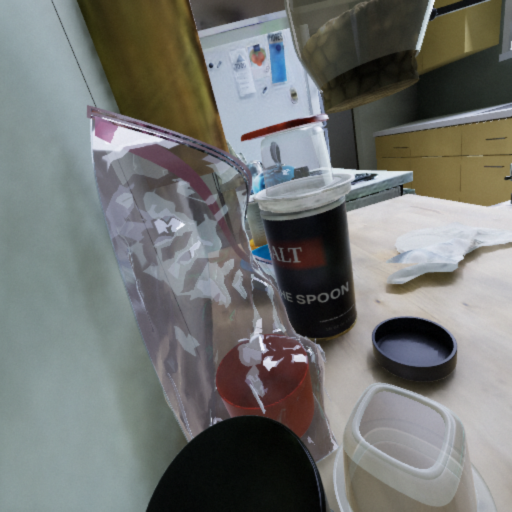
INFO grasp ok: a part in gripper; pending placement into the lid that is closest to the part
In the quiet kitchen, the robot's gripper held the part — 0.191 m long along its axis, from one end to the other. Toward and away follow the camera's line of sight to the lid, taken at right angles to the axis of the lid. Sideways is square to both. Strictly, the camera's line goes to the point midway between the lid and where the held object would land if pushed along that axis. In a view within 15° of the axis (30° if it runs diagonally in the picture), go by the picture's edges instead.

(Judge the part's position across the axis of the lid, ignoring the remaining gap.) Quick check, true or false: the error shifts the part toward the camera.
False
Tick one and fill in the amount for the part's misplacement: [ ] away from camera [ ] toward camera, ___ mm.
Away from camera, 4.8 mm
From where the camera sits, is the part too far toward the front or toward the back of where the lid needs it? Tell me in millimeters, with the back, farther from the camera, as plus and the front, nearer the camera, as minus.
+4.8 mm
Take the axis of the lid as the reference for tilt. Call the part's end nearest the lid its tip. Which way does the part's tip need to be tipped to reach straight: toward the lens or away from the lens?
Away from the lens, by 3.8°.
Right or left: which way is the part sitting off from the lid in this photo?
left
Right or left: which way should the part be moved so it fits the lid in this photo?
right
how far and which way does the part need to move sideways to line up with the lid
18.1 mm right
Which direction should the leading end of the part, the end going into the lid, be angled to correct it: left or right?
left
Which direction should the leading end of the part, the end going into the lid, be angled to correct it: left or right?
left
